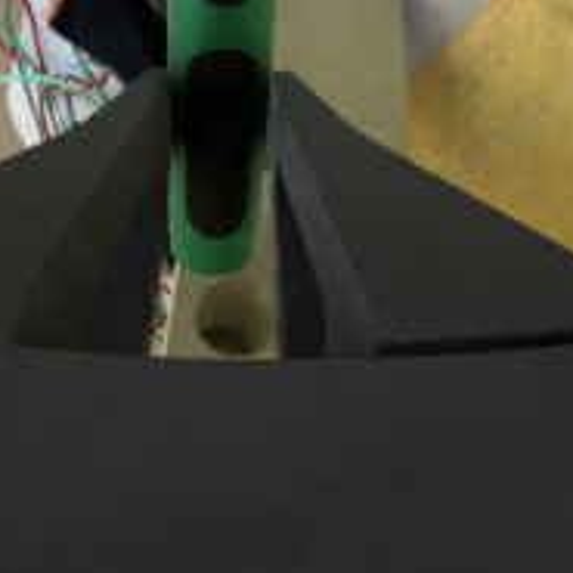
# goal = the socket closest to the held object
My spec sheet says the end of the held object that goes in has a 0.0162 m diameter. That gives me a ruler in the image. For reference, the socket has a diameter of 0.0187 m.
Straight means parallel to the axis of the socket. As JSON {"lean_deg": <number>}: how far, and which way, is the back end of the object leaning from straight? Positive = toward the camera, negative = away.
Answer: {"lean_deg": -13}
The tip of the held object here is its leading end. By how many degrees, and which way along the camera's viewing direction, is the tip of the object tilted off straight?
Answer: 13° toward the camera
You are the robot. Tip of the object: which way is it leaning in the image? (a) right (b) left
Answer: a
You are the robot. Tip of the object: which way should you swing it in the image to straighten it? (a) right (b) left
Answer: b
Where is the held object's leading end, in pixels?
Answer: (213, 246)
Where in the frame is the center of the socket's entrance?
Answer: (236, 316)
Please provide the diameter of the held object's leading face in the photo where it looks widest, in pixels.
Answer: 86 px
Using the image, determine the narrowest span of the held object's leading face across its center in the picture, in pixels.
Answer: 64 px
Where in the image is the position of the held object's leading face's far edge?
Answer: (225, 216)
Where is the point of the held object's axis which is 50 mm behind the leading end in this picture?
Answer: (221, 20)
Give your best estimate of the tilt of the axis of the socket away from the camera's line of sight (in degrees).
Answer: 23°
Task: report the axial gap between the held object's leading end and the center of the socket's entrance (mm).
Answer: 29.7 mm
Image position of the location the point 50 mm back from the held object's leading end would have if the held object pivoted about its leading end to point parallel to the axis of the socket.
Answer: (255, 82)
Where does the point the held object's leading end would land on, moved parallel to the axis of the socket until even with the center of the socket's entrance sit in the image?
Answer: (197, 305)
